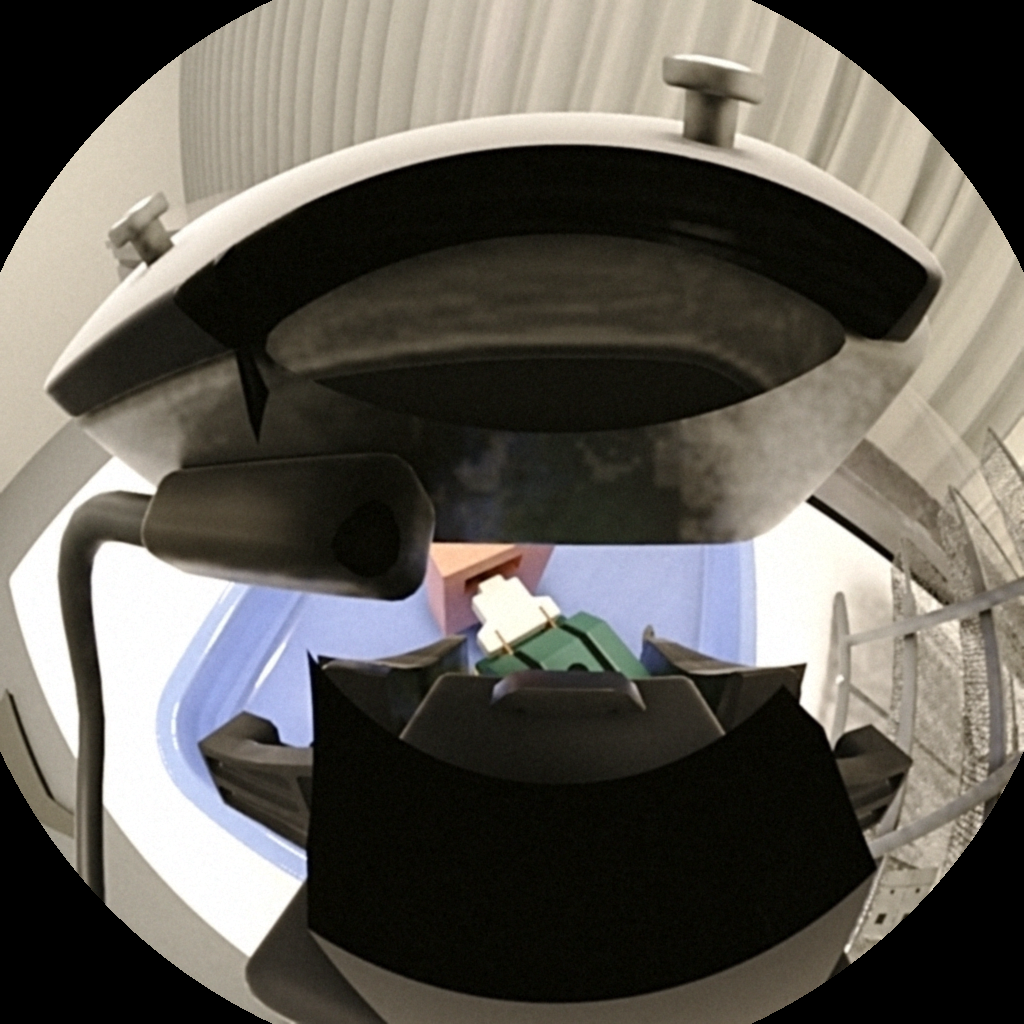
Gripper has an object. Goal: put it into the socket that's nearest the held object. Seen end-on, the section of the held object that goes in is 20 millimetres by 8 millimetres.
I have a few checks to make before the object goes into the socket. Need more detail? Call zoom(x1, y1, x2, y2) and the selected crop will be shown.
zoom(410, 540, 570, 700)
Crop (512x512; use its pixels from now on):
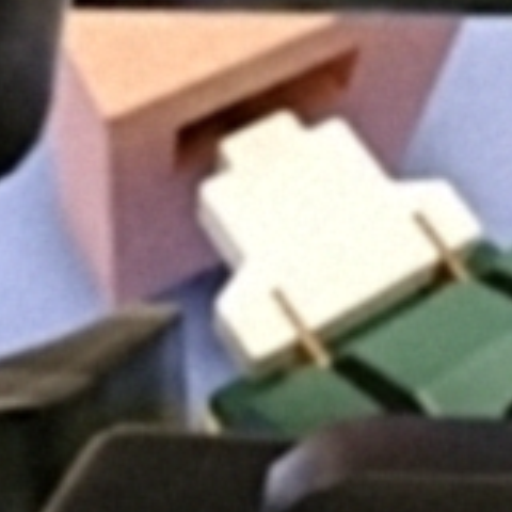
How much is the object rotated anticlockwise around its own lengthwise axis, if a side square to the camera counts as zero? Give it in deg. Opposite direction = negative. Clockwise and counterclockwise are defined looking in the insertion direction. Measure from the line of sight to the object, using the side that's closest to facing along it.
-21
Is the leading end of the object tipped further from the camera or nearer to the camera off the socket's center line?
Further
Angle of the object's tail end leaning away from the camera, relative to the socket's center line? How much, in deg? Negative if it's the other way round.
-4
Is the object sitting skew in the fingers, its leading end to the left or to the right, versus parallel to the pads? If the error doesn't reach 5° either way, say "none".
Left
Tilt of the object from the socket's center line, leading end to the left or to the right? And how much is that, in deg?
Left, 3°
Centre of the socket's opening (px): (266, 110)
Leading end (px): (251, 141)
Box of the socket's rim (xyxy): [172, 42, 362, 176]
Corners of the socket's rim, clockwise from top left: (175, 127), (362, 42), (345, 95), (172, 176)
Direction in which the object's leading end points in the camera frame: [-0.55, -0.66, 0.51]
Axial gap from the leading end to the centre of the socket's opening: 2.5 mm
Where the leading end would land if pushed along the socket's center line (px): (241, 125)
